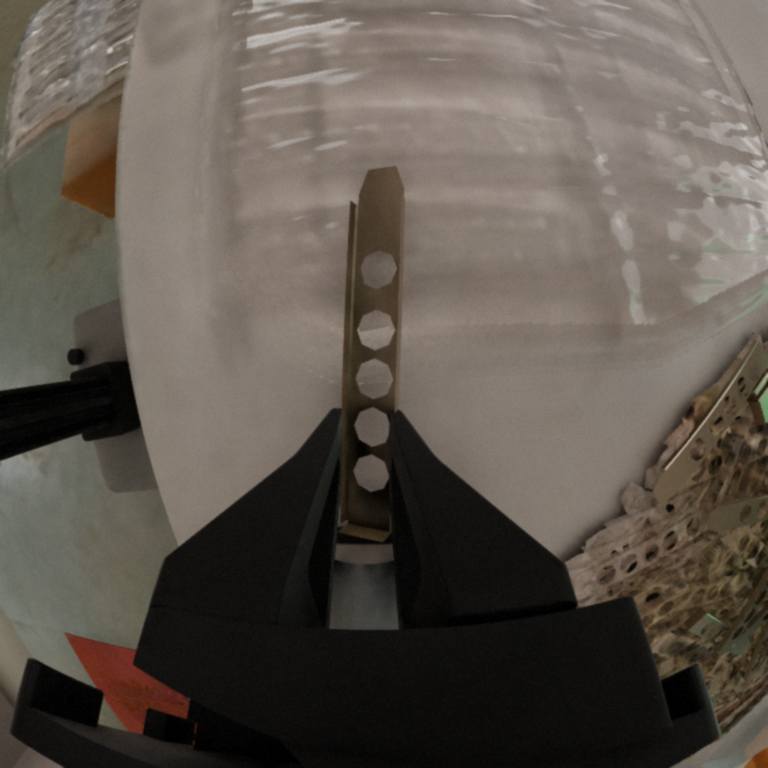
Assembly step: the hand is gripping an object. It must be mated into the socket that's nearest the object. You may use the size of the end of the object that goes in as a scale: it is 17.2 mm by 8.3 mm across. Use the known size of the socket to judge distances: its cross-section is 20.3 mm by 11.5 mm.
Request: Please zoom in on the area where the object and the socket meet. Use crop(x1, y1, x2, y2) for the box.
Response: crop(260, 370, 500, 610)
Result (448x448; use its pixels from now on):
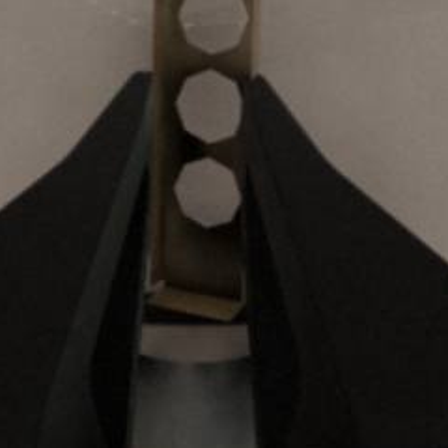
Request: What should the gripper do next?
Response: Twist the object 23.4° anticlockwise, as seen from its tail end. Then guide it straight in.
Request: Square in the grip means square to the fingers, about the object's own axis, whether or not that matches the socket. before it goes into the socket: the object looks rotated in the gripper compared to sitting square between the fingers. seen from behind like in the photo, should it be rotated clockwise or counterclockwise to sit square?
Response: counterclockwise
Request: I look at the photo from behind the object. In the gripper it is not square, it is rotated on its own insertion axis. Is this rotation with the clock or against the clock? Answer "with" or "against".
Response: with
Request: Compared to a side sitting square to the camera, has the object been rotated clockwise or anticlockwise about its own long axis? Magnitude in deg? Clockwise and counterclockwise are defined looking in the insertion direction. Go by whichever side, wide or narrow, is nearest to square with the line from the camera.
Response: Clockwise, 23.7°
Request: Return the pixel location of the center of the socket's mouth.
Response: (196, 308)
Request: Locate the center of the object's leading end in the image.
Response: (195, 302)
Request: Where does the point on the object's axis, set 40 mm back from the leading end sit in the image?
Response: (198, 75)
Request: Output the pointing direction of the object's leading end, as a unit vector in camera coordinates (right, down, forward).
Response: [-0.02, 1.00, 0.09]
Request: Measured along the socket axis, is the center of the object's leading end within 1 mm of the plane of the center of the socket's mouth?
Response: Yes
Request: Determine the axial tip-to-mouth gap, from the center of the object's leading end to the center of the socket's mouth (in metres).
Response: 0.001 m
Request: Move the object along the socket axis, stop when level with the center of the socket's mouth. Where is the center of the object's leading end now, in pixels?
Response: (195, 306)
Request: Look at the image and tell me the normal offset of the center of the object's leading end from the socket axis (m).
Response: 0.001 m
